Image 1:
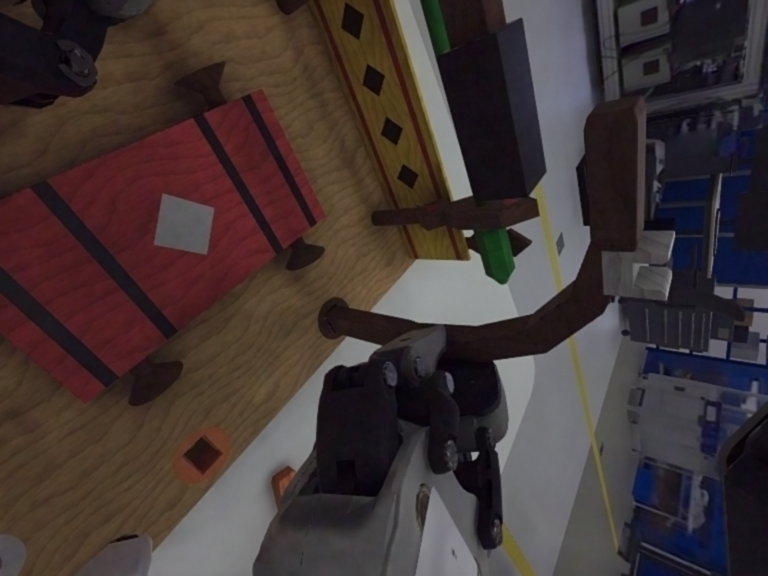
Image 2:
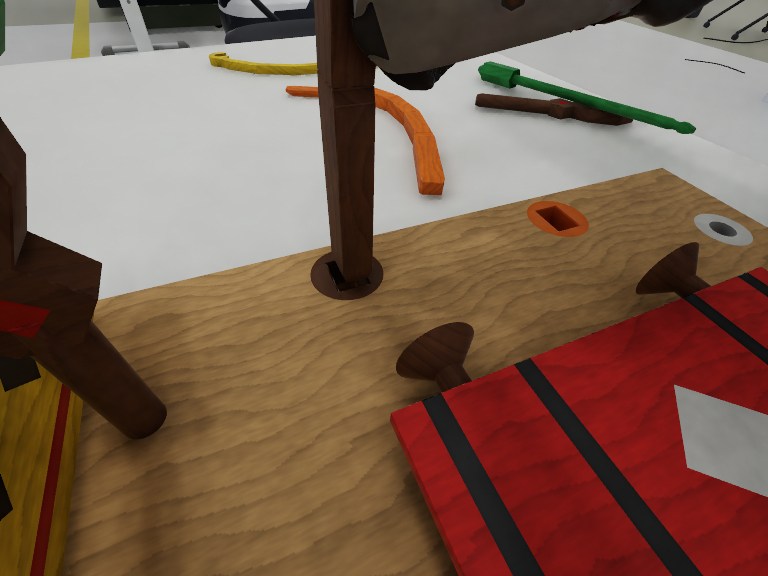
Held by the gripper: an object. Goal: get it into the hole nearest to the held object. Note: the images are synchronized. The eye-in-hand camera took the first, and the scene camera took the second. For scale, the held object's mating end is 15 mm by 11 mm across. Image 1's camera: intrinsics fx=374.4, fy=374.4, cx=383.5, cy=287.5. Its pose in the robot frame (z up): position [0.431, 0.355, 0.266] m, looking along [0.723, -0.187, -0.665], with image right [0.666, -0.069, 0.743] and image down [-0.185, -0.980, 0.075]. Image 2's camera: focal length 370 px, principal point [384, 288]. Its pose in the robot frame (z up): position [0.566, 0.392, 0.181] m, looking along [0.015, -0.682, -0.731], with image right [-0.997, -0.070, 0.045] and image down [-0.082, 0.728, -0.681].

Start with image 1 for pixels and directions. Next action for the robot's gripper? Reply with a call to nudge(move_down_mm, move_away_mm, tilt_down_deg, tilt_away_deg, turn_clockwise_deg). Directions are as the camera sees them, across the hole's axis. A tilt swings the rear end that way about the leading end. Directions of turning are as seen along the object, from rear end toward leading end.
nudge(-0.4, 1.9, -1, -1, 0)
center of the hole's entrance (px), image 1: [334, 318]
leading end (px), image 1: [334, 318]
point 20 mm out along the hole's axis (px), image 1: [356, 322]
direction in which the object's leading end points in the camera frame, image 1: [-0.75, -0.10, 0.65]
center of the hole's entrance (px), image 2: [347, 272]
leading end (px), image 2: [351, 269]
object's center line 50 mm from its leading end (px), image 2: [347, 139]
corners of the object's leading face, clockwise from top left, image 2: [334, 261], [357, 256], [369, 278], [345, 284]
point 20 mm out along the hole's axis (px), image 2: [345, 231]
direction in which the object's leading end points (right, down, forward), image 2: [-0.04, 0.70, 0.71]
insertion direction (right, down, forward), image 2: [-0.04, 0.68, 0.73]
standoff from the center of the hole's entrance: 2 mm
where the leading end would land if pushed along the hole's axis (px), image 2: [351, 274]
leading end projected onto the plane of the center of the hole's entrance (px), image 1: [332, 318]
